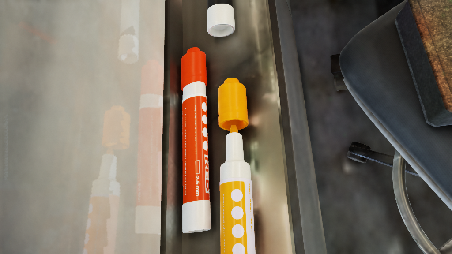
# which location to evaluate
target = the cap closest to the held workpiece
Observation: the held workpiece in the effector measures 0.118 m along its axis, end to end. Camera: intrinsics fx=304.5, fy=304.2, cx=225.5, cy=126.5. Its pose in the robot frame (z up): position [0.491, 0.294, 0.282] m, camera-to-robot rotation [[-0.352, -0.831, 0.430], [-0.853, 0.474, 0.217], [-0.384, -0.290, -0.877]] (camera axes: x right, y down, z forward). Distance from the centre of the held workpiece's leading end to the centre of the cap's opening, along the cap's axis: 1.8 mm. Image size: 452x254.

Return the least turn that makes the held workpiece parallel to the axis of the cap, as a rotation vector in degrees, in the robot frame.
[-1, -3, -1]
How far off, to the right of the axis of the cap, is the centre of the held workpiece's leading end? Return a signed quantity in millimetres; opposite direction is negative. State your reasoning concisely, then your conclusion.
Leading end at (233, 125), cap at (233, 125)
Gap along the axis ≈ 1.8 mm
Pushed straight in, it lands at (233, 122)
Its miss has a component of 0.0 px to the left
Scale that way ≈ 1.67 px/mm
Offset = 0.0 / 1.67 = 0.0 mm
Answer: 0.0
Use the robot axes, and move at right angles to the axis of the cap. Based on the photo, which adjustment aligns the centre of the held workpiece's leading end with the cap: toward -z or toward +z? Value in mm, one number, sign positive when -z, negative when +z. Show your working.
Move to the right ≈ 0.0 mm, along [-0.32, -0.88, -0.35]
Move away from the viewer ≈ 3.4 mm, along [0.06, 0.35, -0.94]
z: 0.0 × -0.35 + 3.4 × -0.94 = -3.2 mm
Answer: 3.2
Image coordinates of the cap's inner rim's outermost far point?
(233, 129)
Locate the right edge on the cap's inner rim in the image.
(245, 124)
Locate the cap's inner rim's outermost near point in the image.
(233, 120)
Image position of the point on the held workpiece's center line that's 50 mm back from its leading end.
(237, 211)
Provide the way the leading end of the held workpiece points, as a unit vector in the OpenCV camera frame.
[-0.02, -0.90, 0.44]
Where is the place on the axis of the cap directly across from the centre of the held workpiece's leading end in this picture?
(233, 127)
